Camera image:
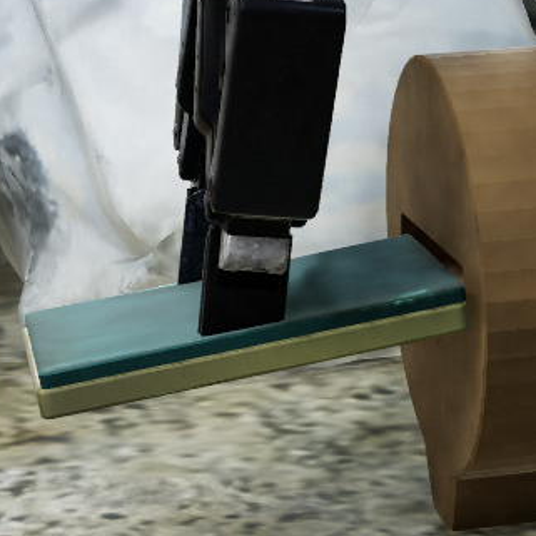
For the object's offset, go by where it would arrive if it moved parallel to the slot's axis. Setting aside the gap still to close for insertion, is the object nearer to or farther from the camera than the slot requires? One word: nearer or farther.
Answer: nearer

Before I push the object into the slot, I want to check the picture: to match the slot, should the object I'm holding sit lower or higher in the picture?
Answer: higher

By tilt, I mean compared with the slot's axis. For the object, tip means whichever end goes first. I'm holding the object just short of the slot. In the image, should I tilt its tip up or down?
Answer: Down

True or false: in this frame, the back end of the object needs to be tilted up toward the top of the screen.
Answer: True

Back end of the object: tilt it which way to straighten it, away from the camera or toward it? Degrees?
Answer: Toward the camera, 2°

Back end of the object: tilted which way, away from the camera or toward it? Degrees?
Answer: Away from the camera, 2°

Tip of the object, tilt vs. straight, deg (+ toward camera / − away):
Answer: 2°
